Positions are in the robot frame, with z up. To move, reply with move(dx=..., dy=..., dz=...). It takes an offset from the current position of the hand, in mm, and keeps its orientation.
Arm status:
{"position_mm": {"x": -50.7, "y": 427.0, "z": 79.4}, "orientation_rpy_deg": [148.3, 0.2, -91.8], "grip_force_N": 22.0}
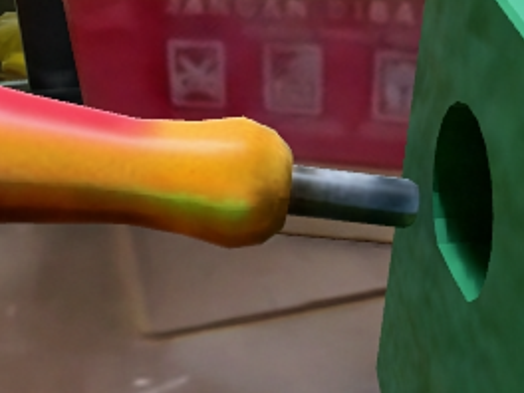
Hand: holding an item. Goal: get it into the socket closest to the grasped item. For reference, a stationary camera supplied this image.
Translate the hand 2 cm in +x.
move(dx=20.0, dy=0.0, dz=0.0)
